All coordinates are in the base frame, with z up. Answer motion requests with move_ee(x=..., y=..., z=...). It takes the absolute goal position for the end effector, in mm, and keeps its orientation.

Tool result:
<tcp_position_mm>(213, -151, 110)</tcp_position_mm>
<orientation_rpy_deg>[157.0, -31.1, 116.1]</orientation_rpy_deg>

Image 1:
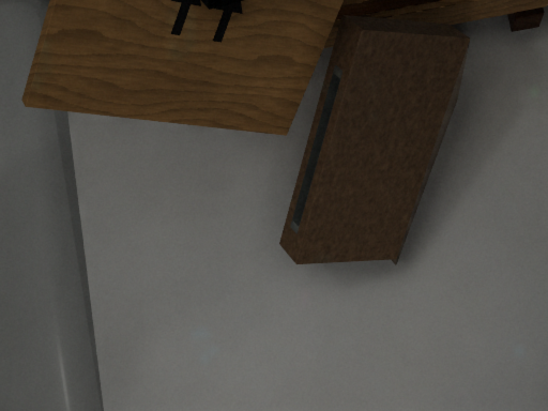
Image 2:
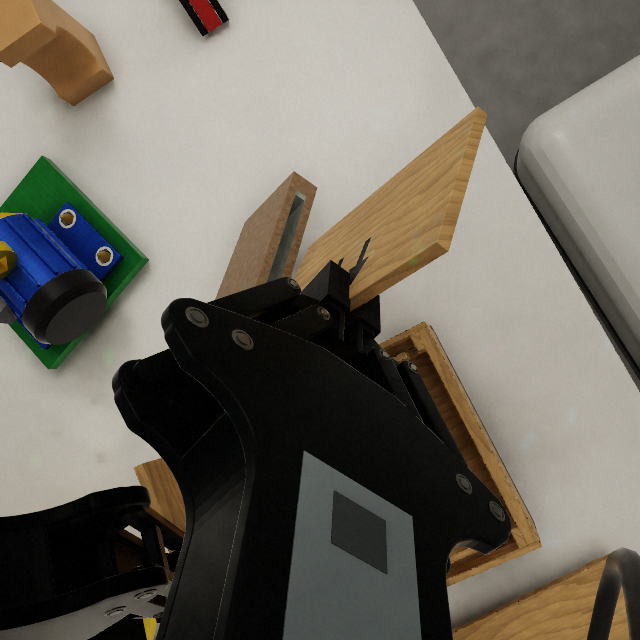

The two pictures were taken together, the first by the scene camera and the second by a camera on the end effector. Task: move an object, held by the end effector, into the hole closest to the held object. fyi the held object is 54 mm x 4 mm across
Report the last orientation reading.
[157.0, -31.1, 116.1]
